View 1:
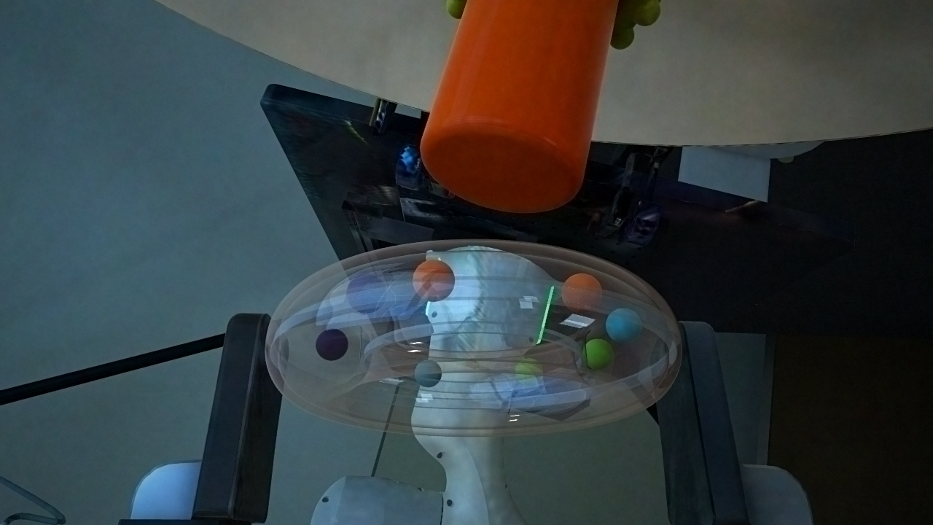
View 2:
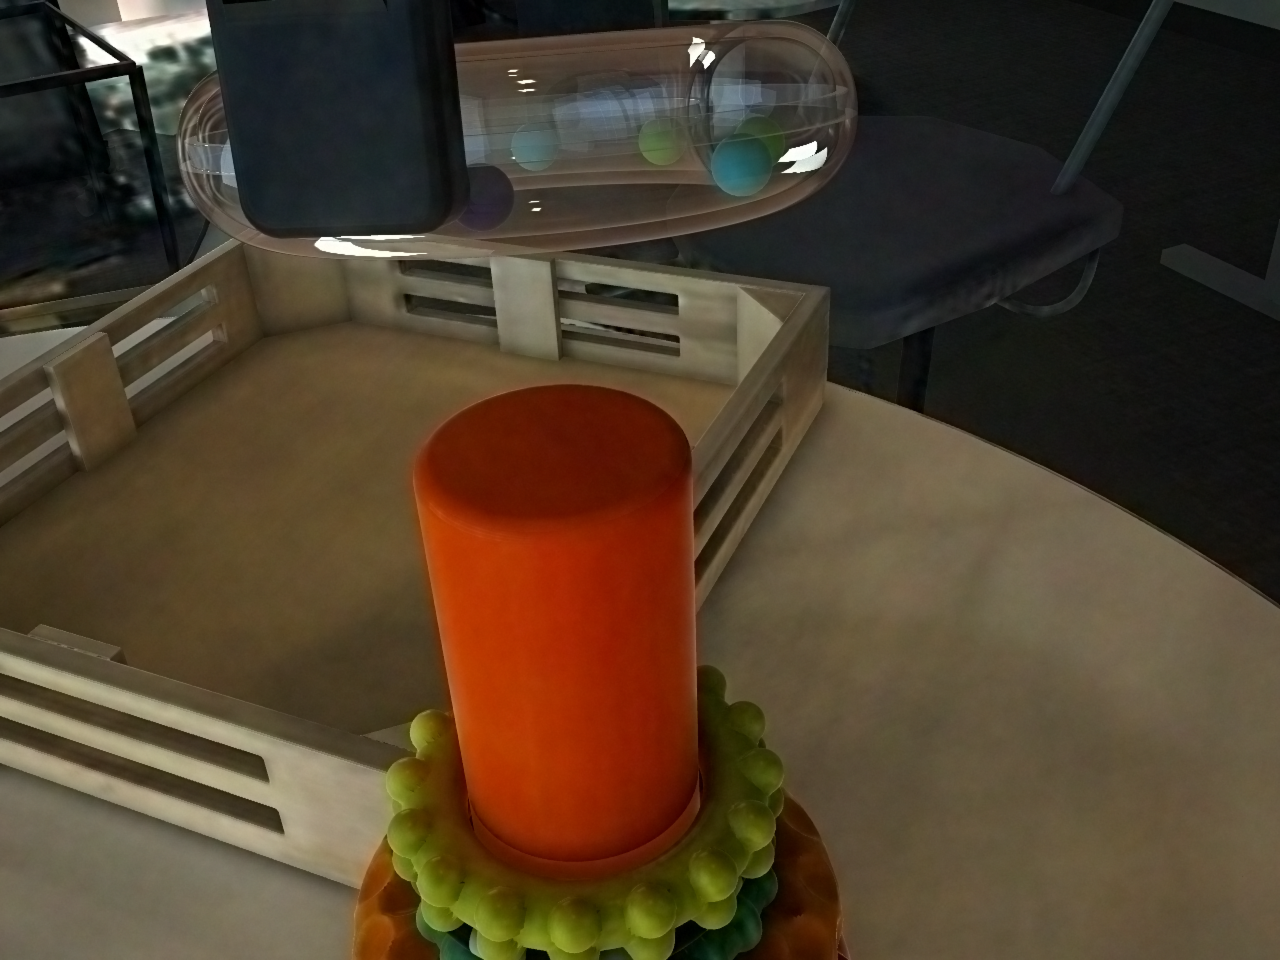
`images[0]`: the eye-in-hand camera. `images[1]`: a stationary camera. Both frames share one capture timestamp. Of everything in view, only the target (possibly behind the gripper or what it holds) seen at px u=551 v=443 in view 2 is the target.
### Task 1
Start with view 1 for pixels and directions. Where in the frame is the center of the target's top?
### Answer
x=497, y=178

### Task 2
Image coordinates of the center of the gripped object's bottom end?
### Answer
x=472, y=311

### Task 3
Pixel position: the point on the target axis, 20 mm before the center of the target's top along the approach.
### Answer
x=477, y=254

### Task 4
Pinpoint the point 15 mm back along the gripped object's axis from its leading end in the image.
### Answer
x=473, y=378

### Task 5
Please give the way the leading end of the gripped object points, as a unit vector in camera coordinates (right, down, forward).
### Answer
[0.00, -0.90, 0.43]

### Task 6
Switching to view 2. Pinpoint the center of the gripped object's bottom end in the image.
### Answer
x=531, y=215

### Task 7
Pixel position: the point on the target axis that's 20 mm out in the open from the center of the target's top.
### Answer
x=538, y=316

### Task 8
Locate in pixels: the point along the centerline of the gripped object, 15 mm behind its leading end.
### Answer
x=519, y=94

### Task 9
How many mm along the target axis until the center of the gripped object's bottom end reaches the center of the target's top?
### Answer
33 mm

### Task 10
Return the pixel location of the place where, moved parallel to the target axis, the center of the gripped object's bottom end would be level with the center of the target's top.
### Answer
x=552, y=434

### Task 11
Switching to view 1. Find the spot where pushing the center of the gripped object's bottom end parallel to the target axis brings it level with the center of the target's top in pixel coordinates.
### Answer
x=506, y=179

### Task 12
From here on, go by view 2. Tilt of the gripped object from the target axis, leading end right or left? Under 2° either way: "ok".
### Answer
ok

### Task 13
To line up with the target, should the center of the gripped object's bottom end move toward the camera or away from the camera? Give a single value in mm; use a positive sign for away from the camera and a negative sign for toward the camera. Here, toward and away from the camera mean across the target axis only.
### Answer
-2

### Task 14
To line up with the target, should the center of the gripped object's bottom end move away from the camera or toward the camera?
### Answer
Toward

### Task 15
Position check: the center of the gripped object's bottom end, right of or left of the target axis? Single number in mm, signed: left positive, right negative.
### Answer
0

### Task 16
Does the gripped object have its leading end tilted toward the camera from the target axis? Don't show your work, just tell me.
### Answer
Yes

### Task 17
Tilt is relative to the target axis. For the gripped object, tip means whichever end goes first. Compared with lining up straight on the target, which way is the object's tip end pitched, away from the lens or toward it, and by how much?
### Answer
Toward the lens, 15°

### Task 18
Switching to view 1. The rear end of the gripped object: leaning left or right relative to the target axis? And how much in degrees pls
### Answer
14° right

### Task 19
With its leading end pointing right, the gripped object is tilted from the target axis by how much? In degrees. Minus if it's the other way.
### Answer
-14

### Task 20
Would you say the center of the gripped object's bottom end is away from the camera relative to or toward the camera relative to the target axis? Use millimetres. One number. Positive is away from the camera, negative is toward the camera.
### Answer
-1
